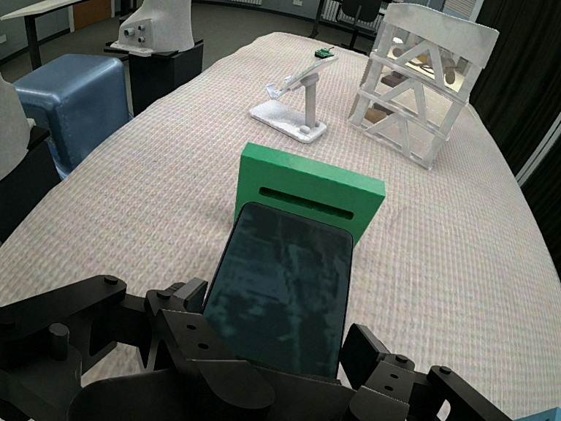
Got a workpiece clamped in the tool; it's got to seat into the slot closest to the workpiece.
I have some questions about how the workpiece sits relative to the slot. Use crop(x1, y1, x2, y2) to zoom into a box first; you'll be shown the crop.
crop(130, 70, 460, 400)
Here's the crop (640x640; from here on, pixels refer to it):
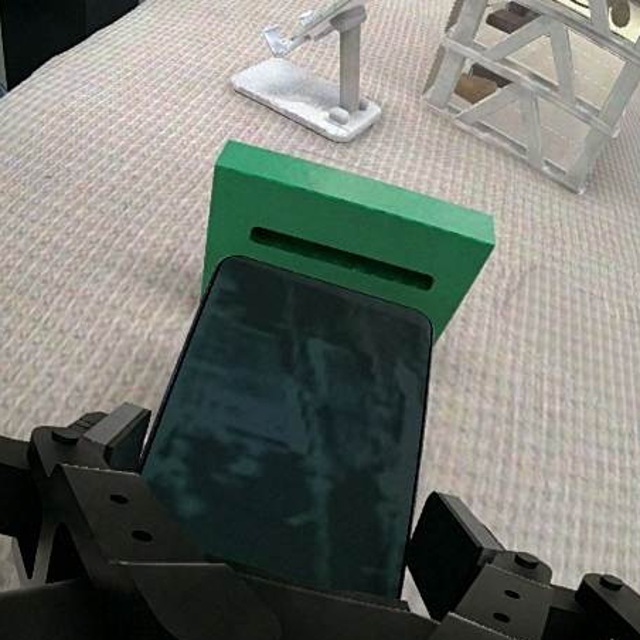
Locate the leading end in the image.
[329, 286]
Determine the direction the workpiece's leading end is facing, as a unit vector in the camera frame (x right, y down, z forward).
[0.22, -0.75, 0.63]
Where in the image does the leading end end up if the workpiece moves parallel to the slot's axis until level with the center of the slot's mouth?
[343, 222]
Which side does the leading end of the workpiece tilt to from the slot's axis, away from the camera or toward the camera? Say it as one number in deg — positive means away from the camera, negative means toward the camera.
-5
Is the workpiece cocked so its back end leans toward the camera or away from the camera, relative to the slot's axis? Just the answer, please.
away
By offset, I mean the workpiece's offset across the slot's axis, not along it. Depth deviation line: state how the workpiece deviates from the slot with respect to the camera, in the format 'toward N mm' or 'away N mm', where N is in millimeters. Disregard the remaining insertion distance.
toward 18.2 mm
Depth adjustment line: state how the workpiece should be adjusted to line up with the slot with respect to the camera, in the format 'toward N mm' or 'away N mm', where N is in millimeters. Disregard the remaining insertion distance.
away 18.2 mm
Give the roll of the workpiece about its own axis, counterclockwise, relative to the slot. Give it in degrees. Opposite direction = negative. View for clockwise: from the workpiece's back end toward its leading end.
-2
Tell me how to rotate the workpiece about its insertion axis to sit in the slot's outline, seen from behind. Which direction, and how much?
Counterclockwise, 2 degrees
